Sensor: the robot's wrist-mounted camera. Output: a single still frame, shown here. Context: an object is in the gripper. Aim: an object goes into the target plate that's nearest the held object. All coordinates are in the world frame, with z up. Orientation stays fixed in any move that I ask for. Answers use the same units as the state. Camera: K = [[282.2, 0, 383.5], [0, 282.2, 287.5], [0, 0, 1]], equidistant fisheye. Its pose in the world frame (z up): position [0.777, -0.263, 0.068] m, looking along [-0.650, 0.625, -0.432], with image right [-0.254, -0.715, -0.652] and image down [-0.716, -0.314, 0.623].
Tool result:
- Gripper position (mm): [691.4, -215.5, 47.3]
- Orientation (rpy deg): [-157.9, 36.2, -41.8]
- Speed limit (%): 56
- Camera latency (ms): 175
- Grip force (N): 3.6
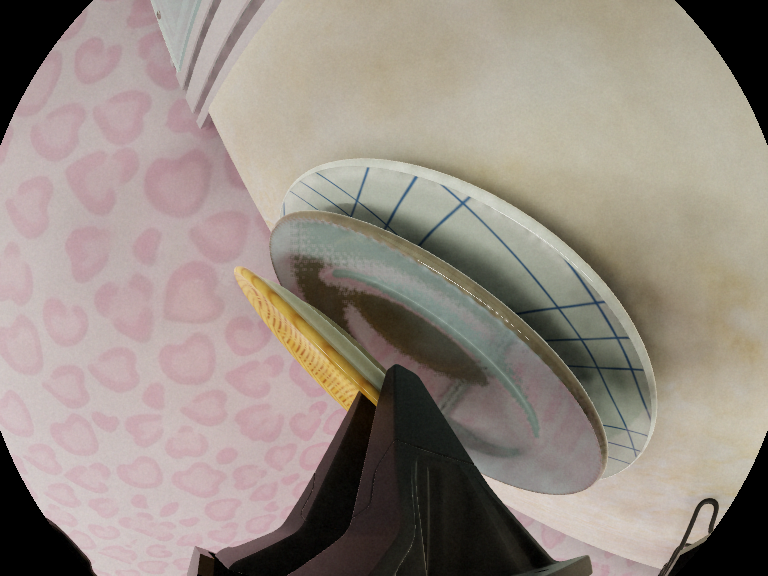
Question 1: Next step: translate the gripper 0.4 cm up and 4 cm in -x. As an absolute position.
[651.4, -215.5, 51.3]
